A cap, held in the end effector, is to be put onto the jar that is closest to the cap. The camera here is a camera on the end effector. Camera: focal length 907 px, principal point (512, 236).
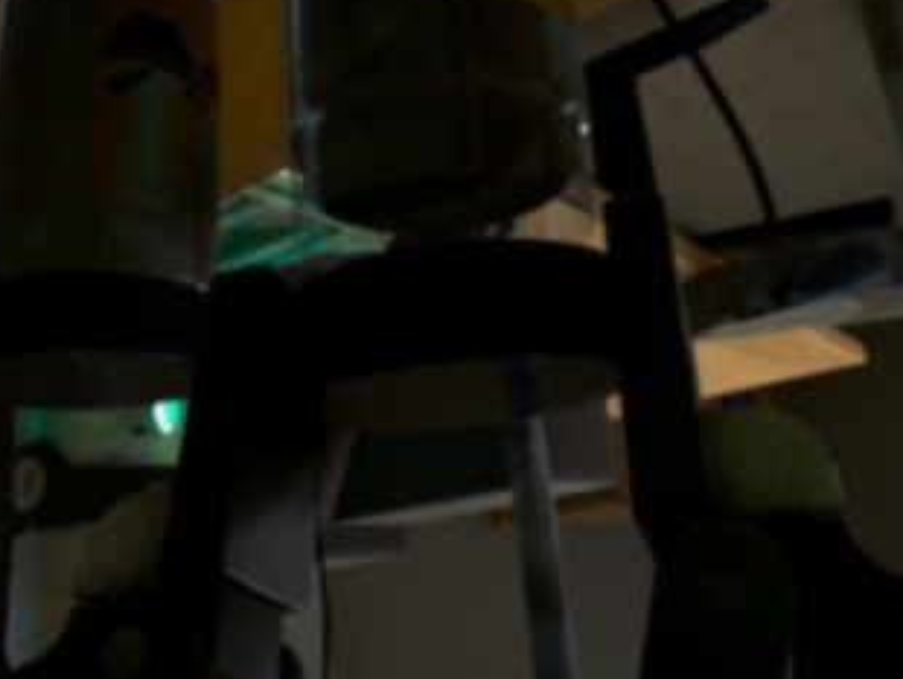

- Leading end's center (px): (458, 299)
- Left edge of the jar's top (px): (303, 194)
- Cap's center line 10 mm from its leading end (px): (465, 375)
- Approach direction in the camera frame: [-0.11, -0.92, 0.37]
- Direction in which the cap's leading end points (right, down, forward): [-0.11, -0.93, 0.35]
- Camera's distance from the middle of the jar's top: 12.2 cm
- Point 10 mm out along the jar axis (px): (448, 251)
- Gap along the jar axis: 16.1 mm
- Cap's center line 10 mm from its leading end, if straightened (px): (465, 375)
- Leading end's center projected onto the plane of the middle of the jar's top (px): (448, 187)
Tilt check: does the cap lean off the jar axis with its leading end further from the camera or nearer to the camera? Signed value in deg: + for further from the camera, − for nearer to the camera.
-1
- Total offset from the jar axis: 1.9 mm
